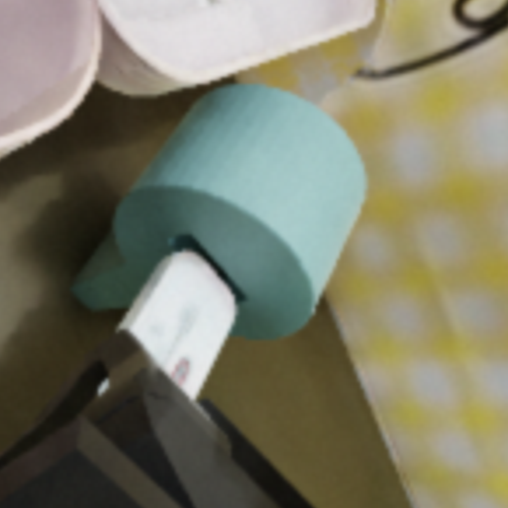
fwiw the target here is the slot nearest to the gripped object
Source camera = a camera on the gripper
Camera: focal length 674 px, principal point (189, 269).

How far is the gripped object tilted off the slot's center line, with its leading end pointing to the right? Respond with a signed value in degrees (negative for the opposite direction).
-1.2
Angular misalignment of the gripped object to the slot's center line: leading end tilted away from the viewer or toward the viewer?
away
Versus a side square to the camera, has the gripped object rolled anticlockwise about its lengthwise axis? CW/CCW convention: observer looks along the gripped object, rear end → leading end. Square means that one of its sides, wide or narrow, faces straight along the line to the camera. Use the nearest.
no
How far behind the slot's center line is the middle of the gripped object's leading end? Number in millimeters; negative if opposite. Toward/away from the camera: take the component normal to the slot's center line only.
2.0
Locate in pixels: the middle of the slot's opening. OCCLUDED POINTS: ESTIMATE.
(208, 270)
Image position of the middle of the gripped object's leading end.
(205, 274)
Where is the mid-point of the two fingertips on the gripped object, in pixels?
(150, 379)
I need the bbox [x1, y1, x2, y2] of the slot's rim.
[165, 232, 250, 304]
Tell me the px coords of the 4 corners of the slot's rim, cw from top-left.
(165, 239), (189, 232), (250, 300), (225, 304)
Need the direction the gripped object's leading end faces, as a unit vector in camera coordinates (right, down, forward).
[0.40, -0.69, 0.60]
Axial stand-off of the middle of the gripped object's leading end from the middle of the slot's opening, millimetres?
0.8 mm
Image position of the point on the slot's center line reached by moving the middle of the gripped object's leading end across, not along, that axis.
(207, 271)
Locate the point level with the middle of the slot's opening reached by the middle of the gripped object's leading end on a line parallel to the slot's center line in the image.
(206, 273)
